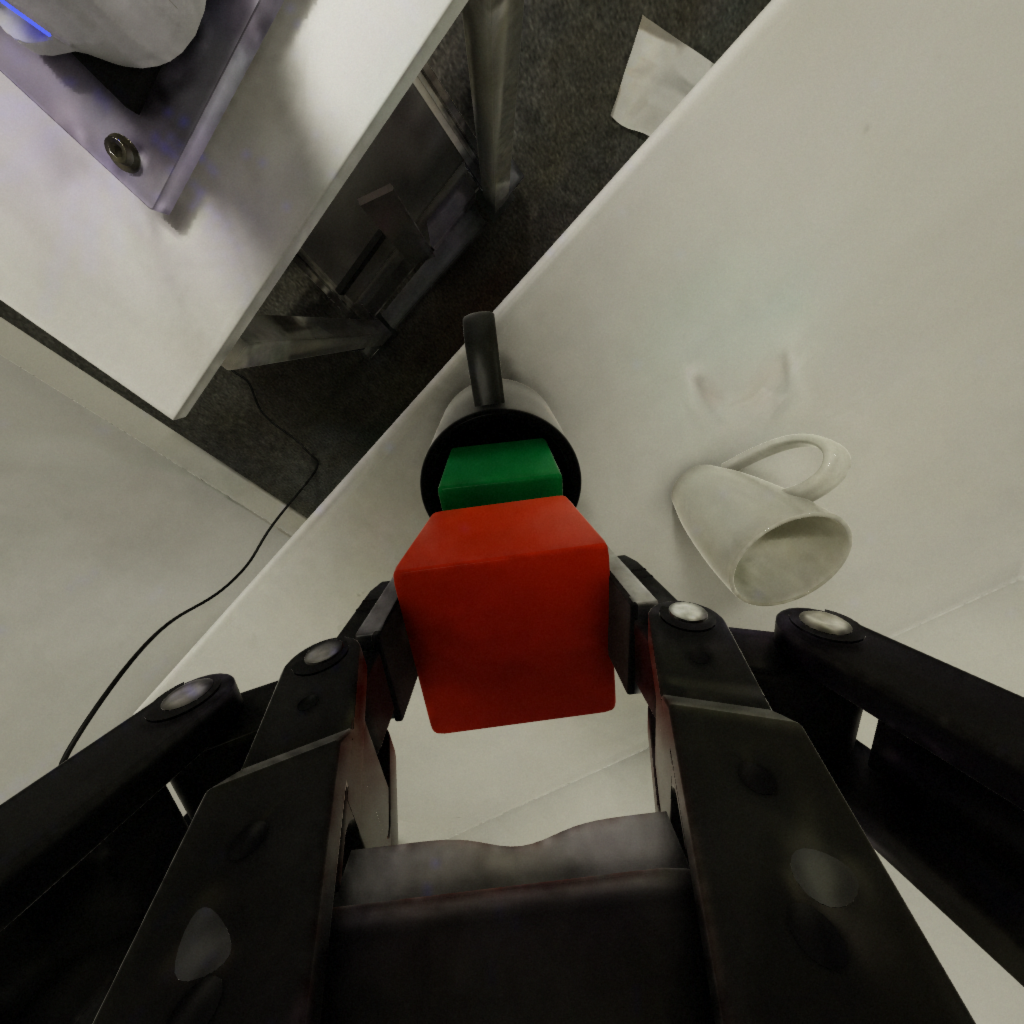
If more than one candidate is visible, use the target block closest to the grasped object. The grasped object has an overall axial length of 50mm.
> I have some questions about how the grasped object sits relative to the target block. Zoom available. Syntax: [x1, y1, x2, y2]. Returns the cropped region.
[350, 410, 720, 780]
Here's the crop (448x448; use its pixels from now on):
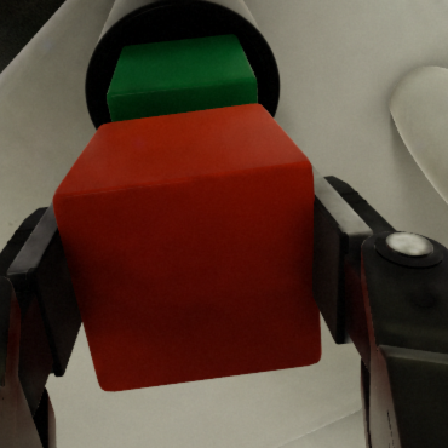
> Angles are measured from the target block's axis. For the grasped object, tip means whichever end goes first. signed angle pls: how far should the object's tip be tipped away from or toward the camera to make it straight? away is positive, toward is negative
-14°
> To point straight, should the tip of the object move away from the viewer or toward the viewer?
toward
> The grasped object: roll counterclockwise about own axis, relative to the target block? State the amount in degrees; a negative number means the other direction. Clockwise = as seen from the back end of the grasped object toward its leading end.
1
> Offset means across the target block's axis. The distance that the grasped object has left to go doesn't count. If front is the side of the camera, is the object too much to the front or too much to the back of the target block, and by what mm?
Too much to the back, 3.2 mm.
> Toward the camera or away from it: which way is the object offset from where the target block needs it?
Away
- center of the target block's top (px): (189, 150)
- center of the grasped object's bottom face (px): (191, 184)
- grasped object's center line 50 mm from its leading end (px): (198, 290)
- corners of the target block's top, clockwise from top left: (104, 95), (258, 78), (260, 196), (131, 210)
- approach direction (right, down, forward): [-0.05, -0.50, 0.87]
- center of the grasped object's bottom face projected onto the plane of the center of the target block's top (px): (189, 157)
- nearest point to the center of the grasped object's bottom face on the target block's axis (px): (190, 176)
